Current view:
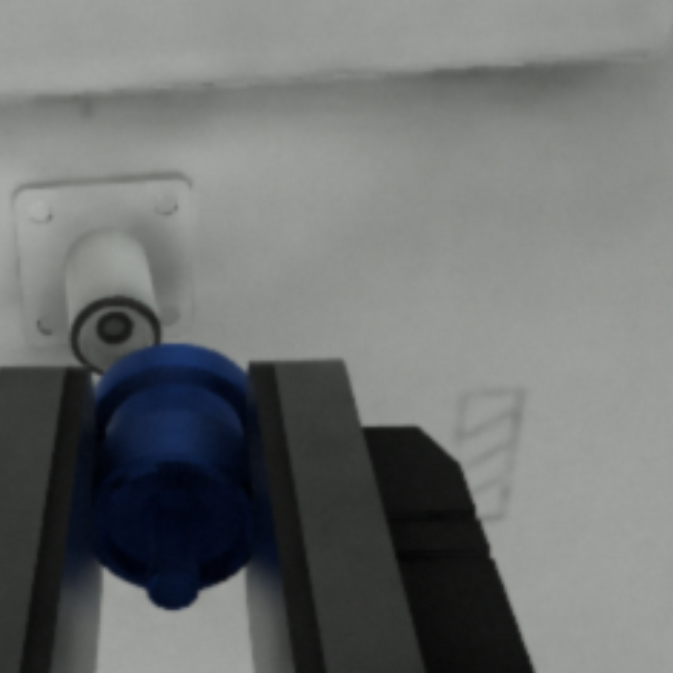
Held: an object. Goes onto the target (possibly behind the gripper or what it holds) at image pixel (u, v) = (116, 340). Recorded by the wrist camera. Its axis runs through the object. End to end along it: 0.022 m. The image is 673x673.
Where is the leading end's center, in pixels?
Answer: (174, 414)

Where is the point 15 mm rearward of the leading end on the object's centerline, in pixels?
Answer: (175, 527)

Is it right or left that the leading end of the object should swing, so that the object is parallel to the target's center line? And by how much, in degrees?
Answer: 6° left

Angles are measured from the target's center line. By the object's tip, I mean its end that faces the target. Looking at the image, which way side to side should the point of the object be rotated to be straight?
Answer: Left

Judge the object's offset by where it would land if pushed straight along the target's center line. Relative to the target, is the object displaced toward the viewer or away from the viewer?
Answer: Away from the viewer

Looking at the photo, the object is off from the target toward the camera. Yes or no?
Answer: No

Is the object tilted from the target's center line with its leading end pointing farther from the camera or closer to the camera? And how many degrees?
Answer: 1° closer

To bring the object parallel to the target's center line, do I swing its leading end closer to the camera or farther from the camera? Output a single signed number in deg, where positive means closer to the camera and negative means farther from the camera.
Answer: -1

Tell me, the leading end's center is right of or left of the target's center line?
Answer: right

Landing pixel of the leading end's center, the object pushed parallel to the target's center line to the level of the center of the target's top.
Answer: (159, 339)
